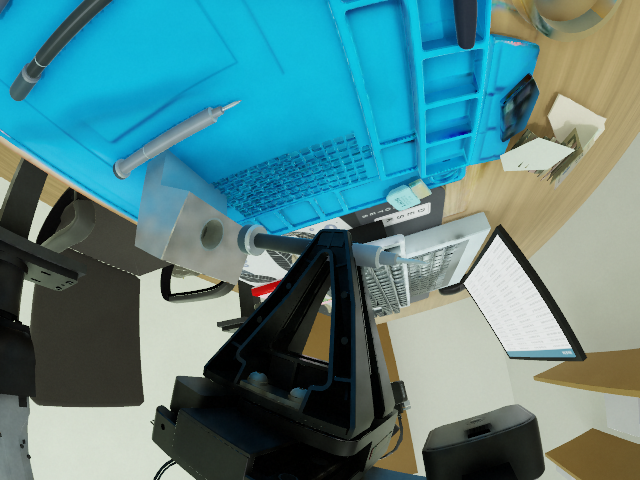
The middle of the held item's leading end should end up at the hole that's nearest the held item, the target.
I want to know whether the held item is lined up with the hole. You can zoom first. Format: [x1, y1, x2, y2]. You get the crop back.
[150, 150, 330, 330]
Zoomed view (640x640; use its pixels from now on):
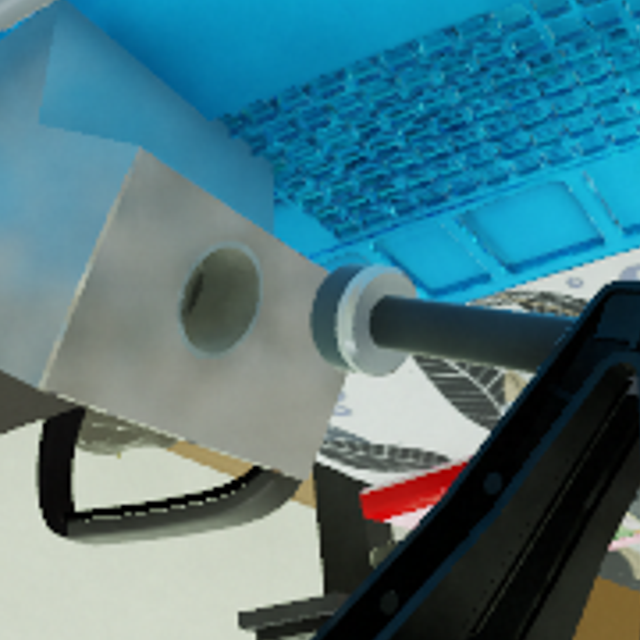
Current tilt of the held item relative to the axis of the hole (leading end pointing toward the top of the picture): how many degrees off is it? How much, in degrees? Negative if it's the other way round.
-6
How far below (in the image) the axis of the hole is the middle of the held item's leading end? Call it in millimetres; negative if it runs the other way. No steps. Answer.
-3.9
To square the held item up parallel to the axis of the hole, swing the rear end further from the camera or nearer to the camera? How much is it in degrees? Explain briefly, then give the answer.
Leading end at [347, 316]
30 mm back along its center line: [496, 337]
If it were straight, that would be at [507, 365]
The difference has a component of 15.5 px nearer to the camera
At about 3.26 px/mm, that's 15.5 / 3.26 = 4.8 mm
Its rear end leans asin(4.8 / 30) = 9° that way, so its leading end points further from the camera
Answer: Further, 9°
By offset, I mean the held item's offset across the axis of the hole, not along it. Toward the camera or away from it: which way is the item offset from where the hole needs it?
Away
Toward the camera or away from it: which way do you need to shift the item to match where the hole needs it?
Toward
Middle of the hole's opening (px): [221, 301]
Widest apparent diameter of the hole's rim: 110 px
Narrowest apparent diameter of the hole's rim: 74 px
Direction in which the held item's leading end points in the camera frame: [-0.85, -0.10, 0.51]
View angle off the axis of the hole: 47°
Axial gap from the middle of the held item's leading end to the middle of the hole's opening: 24.2 mm
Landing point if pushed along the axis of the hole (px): [240, 283]
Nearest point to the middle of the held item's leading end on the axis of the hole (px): [328, 336]
